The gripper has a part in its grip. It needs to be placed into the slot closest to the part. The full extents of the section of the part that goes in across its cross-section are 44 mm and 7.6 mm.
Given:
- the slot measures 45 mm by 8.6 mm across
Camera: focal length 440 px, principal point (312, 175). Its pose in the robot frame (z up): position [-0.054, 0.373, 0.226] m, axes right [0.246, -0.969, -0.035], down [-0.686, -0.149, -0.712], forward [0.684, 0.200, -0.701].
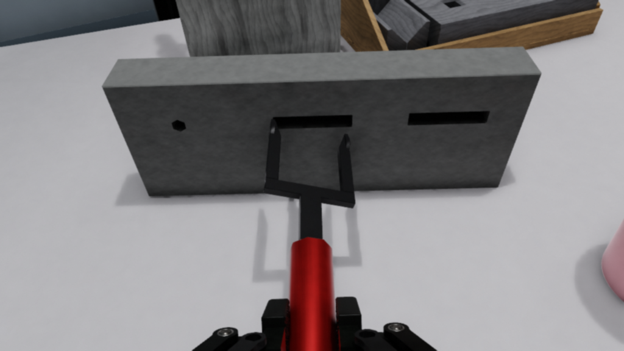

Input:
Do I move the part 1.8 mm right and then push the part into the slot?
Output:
Not yet. Twist the part 16 degrees counterclockwise, as seen from its tail end. Then make that move, and push it straight in.

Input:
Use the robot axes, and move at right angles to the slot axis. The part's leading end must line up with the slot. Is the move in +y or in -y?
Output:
-y

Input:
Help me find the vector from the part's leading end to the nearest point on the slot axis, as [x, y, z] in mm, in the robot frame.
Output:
[0.5, -1.8, -0.2]

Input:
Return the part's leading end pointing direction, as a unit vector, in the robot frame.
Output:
[0.97, 0.26, -0.01]

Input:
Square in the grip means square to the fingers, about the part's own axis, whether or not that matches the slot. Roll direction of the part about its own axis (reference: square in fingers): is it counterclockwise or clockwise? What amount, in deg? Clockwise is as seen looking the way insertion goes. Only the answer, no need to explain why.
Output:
Clockwise, 17 degrees
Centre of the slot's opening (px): (312, 122)
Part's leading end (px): (309, 129)
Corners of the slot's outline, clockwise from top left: (272, 117), (352, 114), (352, 126), (274, 129)
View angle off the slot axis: 38 degrees
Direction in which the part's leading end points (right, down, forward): [-0.01, -0.69, 0.72]
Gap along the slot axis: 6.6 mm
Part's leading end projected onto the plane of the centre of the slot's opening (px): (309, 121)
